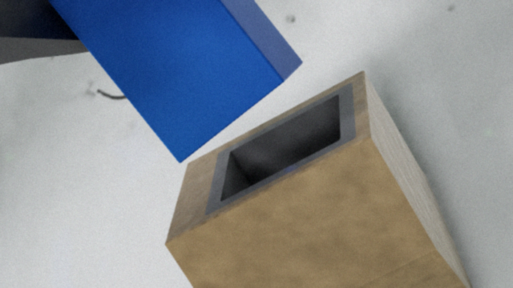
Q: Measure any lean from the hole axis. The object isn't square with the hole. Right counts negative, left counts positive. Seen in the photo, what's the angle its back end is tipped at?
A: 7°
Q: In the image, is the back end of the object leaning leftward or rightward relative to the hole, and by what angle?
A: Leftward, 7°
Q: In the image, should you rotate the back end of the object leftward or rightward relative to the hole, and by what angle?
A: Rightward, 7°
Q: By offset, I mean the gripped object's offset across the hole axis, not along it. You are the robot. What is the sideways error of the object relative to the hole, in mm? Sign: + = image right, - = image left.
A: -5 mm
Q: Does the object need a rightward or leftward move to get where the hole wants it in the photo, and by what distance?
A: Rightward, 5 mm
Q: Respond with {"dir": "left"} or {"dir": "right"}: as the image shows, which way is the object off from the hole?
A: {"dir": "left"}
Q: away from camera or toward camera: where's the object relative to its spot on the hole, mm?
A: toward camera, 4 mm
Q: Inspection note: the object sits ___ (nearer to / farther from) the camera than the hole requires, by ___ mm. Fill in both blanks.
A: Nearer to, 4 mm
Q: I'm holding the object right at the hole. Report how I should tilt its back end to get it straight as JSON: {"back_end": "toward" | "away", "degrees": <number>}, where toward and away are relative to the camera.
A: {"back_end": "toward", "degrees": 13}
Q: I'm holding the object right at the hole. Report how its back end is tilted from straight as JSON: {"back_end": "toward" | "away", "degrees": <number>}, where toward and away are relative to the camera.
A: {"back_end": "away", "degrees": 13}
